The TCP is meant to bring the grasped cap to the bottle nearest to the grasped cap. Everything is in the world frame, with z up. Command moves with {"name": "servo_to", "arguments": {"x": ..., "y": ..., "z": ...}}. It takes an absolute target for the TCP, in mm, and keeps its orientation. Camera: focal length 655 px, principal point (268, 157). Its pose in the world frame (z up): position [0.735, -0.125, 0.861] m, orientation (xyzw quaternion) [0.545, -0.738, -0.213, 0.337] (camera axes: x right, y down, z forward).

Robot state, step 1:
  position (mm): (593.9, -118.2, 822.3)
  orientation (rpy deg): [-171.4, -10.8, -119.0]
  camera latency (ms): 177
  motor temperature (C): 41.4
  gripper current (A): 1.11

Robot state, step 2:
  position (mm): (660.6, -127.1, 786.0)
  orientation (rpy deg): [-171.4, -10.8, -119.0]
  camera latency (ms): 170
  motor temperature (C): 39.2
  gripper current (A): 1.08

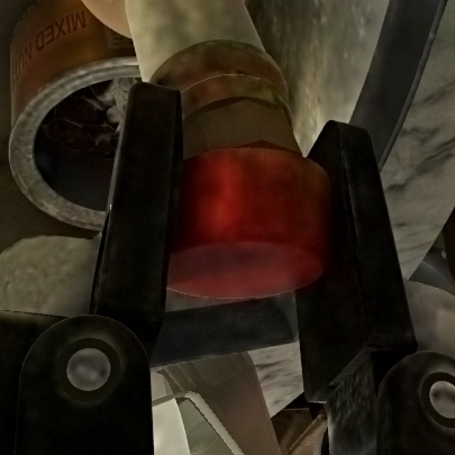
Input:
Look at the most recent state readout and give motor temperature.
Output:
39.2 C
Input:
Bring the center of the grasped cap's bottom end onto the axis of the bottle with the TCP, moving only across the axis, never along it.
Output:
{"name": "servo_to", "arguments": {"x": 654.5, "y": -127.9, "z": 786.0}}
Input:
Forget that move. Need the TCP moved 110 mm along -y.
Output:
{"name": "servo_to", "arguments": {"x": 660.6, "y": -237.1, "z": 786.0}}
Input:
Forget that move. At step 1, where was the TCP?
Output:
(593.9, -118.2, 822.3)
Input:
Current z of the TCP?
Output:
786.0
